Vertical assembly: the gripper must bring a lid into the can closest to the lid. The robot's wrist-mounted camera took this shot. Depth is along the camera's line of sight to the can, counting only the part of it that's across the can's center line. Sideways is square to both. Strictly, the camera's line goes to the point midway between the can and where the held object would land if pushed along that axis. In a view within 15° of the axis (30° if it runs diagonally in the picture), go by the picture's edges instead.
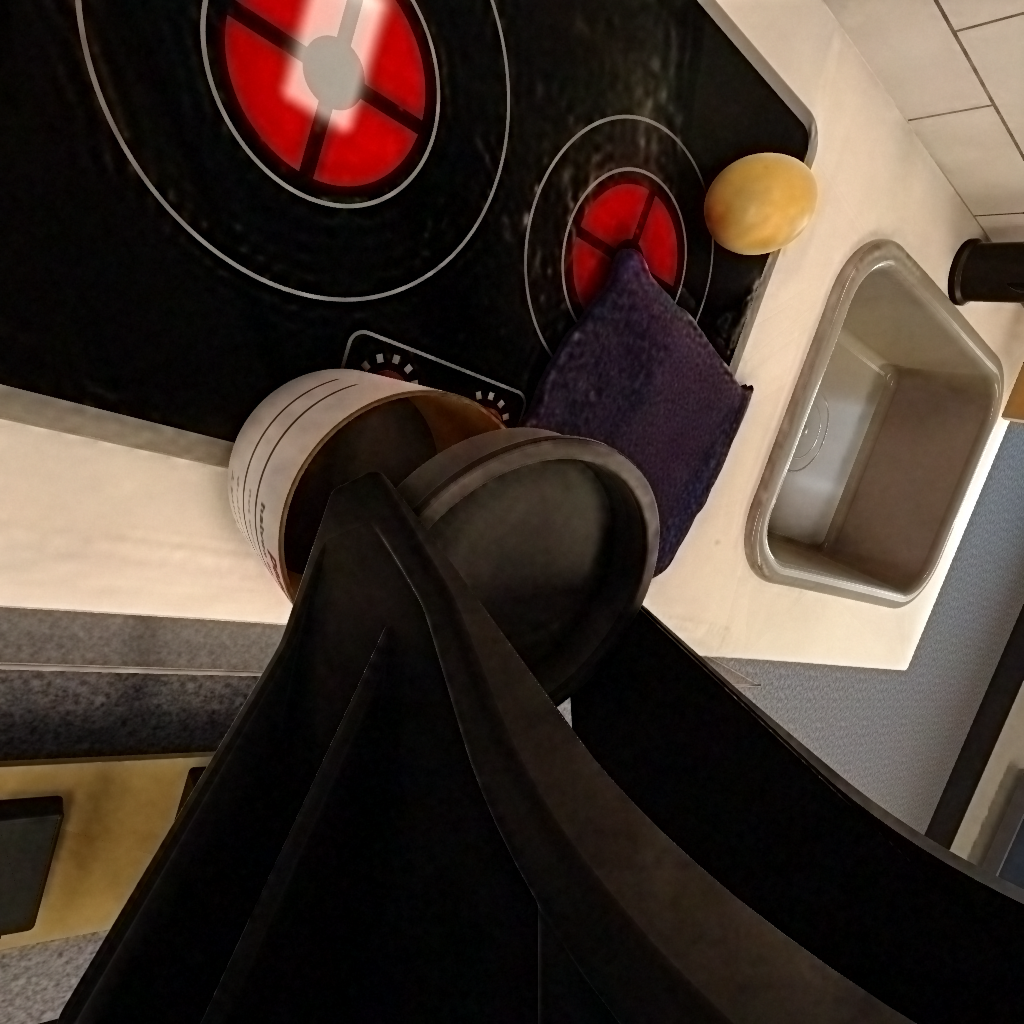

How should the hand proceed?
Tilt the lid's tail end 9° toward the top of the picture and 5° nearer to the camera, pivoting on its leading end. Move the lid 0.5 mm toward the bottom of the picture. Then guide it straight in.
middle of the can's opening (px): [419, 529]
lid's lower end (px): [490, 572]
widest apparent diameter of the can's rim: 271 px
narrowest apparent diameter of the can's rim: 227 px
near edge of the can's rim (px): [310, 459]
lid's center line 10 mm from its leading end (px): [518, 599]
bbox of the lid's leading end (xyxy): [340, 427, 610, 697]
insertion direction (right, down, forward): [-0.57, -0.28, 0.77]
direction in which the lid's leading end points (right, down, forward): [-0.53, -0.44, 0.72]
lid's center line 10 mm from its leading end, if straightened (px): [519, 591]
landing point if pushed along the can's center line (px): [421, 528]
